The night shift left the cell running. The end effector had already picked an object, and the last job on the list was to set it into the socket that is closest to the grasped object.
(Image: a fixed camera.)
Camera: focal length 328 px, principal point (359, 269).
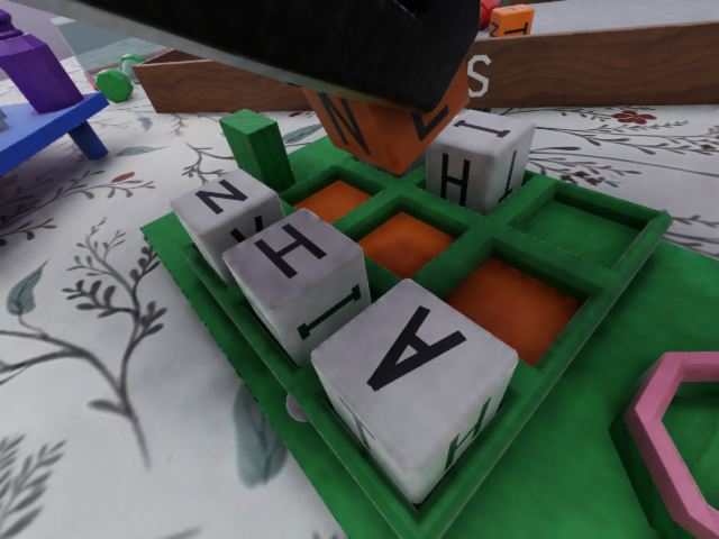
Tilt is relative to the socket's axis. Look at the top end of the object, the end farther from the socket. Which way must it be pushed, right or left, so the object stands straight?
Right
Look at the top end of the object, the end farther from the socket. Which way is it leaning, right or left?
Left
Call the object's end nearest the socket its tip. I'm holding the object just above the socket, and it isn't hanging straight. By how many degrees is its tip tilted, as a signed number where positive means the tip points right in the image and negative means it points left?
13.9°
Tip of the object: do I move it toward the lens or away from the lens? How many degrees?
Toward the lens, 13.5°
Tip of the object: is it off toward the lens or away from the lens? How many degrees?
Away from the lens, 13.5°
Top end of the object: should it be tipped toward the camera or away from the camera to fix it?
away
